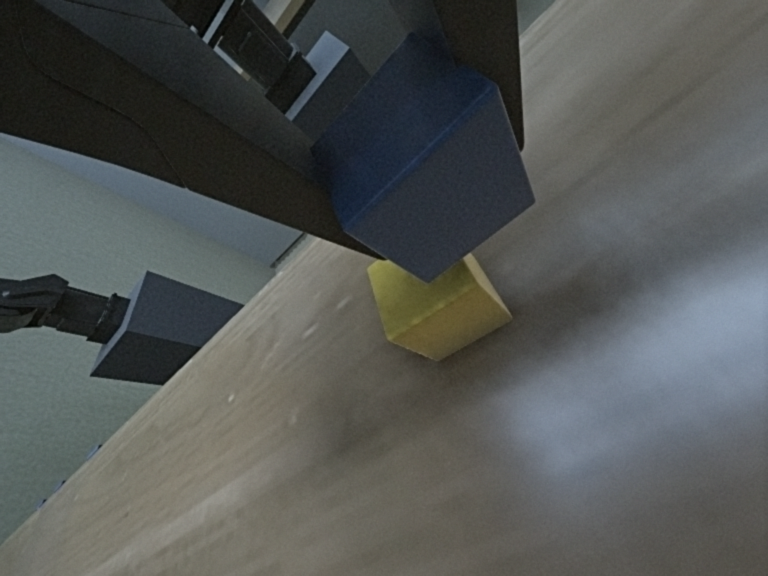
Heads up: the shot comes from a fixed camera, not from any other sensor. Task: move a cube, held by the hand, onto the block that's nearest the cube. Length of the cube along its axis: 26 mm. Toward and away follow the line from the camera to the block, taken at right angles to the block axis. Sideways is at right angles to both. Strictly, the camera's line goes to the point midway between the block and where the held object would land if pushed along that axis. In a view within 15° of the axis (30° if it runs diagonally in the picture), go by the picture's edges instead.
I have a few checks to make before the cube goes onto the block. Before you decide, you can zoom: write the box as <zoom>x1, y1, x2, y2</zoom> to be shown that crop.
<zoom>280, 20, 750, 490</zoom>
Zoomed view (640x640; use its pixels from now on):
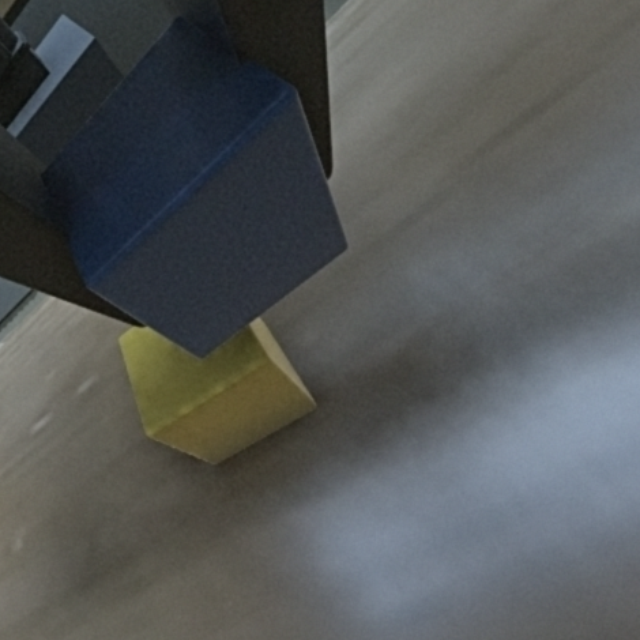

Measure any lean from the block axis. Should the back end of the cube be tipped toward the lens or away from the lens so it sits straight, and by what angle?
Away from the lens, 7°

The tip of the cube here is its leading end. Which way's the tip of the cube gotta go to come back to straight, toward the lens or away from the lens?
Toward

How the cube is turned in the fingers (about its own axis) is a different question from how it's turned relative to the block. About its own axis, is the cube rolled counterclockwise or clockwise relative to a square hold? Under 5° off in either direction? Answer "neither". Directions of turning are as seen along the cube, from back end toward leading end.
neither

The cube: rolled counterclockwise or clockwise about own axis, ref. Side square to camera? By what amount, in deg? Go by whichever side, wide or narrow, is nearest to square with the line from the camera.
1° clockwise

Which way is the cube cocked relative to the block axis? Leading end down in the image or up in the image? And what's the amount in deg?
1° up

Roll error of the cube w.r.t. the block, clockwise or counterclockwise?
counterclockwise

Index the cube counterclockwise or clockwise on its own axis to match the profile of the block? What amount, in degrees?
3° clockwise

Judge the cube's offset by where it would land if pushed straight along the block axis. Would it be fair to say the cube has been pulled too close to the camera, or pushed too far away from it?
pulled

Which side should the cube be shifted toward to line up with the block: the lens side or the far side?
the far side
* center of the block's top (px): (179, 346)
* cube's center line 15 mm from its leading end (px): (183, 202)
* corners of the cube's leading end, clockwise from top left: (144, 266), (257, 162), (352, 248), (200, 363)
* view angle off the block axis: 43°
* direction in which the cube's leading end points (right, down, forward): [0.58, 0.29, 0.76]
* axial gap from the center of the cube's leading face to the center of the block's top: 11.6 mm
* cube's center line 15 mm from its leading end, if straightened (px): (178, 195)
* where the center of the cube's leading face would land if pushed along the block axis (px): (260, 295)
